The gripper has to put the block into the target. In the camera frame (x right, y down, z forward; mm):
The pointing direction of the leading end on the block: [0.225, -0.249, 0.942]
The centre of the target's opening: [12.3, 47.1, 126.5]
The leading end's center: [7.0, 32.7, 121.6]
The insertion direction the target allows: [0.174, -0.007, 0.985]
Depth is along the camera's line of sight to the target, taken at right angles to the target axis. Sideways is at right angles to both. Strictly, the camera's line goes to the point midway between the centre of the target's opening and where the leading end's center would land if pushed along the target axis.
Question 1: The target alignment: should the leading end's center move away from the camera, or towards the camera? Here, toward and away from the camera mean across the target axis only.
away
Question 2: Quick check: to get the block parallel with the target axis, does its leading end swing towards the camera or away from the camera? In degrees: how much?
14° away
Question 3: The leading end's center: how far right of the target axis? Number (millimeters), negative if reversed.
-8.3
